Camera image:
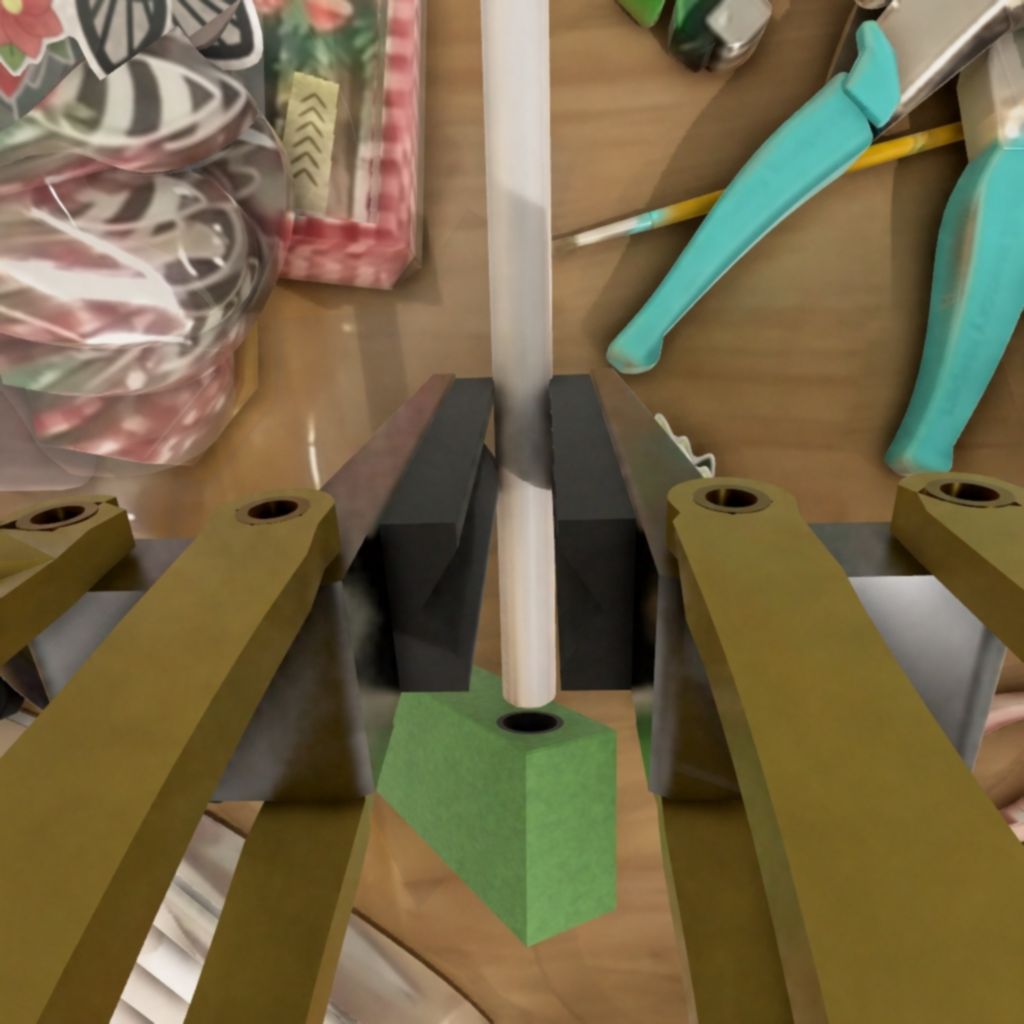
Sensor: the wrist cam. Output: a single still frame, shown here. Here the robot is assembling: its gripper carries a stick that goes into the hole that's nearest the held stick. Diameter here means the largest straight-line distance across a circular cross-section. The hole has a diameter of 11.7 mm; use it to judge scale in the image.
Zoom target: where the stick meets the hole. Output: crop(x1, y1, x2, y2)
crop(400, 540, 670, 810)
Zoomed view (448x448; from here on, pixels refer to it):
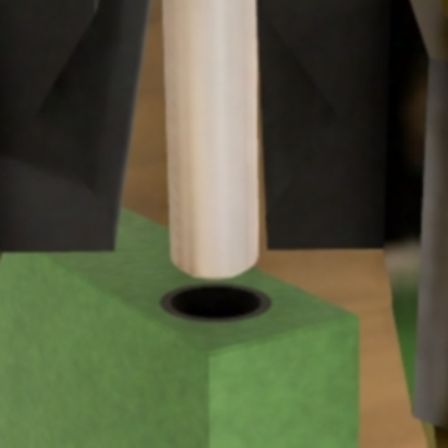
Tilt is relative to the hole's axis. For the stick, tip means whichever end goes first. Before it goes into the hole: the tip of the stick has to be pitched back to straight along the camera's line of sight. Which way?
Toward the lens
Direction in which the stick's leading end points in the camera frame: [0.03, 0.97, 0.26]
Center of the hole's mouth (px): (215, 301)
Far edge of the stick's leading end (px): (214, 237)
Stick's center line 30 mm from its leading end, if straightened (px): (213, 20)
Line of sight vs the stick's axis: 60°
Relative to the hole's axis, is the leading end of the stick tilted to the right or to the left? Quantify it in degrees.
Right, 1°
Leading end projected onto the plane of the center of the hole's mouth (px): (214, 312)
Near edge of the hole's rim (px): (215, 318)
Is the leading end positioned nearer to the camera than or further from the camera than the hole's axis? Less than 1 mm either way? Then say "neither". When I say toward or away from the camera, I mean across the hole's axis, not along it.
Nearer
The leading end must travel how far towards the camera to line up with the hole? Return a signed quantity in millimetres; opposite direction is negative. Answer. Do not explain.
-3.9
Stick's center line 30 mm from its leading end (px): (209, 31)
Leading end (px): (214, 259)
